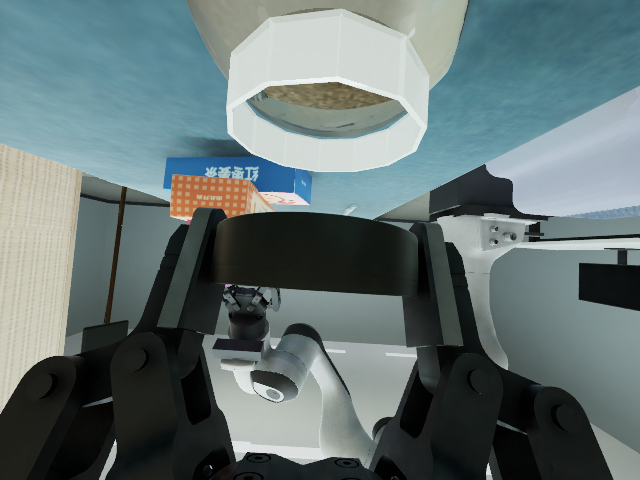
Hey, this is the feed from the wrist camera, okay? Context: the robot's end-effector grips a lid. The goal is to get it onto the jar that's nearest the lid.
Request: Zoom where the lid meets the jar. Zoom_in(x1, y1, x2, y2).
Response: zoom_in(150, 40, 490, 380)
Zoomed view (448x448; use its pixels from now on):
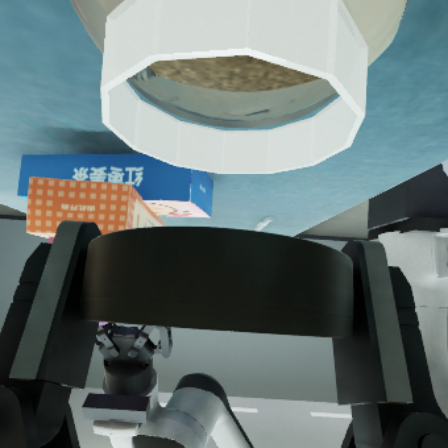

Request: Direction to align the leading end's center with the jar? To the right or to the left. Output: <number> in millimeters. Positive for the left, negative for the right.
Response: -0.2

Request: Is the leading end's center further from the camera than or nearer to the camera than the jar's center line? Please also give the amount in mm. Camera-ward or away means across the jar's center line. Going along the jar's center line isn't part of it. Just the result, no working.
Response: Further, 10.5 mm

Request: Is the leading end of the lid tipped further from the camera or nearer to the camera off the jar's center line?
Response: Further

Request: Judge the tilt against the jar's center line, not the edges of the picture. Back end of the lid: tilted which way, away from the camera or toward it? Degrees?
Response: Toward the camera, 8.3°

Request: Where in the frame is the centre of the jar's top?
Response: (229, 135)

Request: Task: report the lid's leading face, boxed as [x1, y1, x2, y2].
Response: [88, 225, 353, 281]

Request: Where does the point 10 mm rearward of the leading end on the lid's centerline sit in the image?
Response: (218, 301)

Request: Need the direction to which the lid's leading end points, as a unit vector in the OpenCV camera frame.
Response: [0.07, -0.98, 0.19]

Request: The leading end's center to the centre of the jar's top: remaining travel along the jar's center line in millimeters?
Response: 29.9 mm

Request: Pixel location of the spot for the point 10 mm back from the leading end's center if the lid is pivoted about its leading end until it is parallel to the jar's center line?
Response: (218, 301)

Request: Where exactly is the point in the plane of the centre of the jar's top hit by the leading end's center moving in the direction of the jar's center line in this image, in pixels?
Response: (227, 152)

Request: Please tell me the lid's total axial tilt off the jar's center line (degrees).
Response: 8.3°
